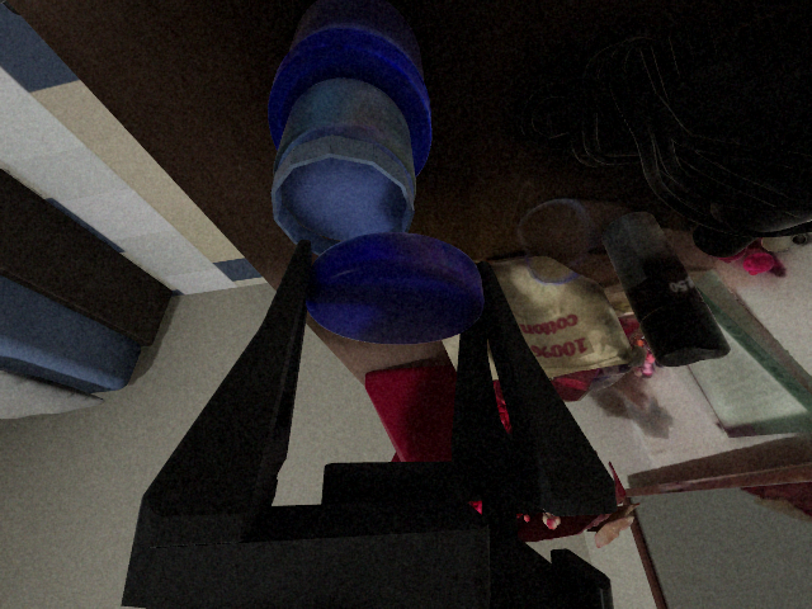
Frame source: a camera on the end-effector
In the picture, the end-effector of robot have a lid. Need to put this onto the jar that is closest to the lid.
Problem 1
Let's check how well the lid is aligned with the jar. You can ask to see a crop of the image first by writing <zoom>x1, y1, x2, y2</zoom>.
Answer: <zoom>170, 60, 520, 410</zoom>
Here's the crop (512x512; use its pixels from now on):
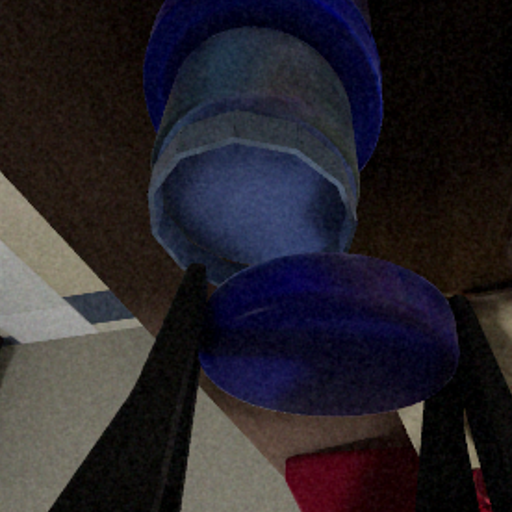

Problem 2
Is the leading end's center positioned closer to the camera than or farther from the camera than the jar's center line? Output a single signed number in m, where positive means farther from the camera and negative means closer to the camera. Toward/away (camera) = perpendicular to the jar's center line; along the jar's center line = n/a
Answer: 0.0030

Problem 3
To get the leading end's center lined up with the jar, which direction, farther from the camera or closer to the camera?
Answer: Closer

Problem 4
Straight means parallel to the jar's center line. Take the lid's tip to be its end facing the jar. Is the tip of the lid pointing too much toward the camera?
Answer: Yes

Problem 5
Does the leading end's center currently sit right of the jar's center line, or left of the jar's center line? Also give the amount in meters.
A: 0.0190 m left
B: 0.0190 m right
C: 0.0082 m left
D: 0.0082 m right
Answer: B

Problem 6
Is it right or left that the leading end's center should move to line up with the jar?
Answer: Left

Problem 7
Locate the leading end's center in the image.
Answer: (328, 326)

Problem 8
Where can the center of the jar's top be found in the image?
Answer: (255, 230)

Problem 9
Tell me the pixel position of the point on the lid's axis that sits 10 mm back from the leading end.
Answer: (328, 362)

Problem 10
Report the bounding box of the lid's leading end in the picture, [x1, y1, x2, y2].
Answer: [205, 246, 448, 377]

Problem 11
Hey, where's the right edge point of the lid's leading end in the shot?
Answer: (444, 331)

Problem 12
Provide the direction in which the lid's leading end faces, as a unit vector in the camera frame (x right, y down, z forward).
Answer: [-0.02, -0.88, 0.47]

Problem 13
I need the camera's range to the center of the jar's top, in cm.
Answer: 13.5 cm

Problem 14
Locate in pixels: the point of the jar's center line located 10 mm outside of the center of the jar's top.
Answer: (252, 258)

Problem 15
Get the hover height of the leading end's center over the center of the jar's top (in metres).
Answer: 0.0281

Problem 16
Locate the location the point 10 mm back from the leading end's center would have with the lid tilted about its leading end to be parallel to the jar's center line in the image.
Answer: (329, 361)

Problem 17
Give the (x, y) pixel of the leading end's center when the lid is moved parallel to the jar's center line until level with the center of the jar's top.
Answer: (326, 242)
